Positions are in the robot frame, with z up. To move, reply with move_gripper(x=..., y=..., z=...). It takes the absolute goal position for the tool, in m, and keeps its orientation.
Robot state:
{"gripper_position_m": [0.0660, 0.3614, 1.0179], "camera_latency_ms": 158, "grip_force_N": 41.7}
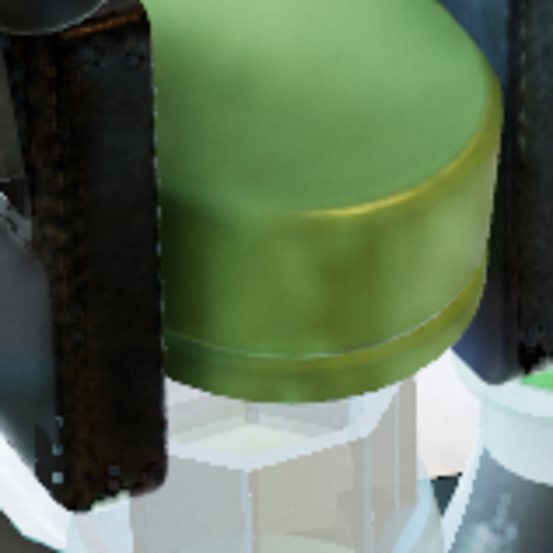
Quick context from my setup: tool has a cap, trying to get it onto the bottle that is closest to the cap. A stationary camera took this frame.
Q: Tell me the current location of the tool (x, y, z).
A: [0.0660, 0.3614, 1.0179]
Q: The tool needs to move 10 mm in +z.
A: move_gripper(x=0.0660, y=0.3614, z=1.0279)
